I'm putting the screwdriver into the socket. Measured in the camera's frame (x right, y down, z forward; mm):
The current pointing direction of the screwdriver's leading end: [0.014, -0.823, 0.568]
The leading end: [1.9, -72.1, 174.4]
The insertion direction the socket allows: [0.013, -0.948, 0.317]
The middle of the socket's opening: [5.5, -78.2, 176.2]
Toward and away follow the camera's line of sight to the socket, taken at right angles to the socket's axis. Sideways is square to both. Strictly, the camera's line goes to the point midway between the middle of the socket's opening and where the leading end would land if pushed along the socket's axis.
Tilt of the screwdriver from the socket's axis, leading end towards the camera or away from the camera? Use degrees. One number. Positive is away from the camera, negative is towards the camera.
+16.1

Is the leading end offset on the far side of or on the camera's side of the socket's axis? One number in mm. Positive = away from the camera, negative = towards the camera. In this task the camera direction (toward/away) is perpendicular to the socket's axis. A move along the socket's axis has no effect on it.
+0.2

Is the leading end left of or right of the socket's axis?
left
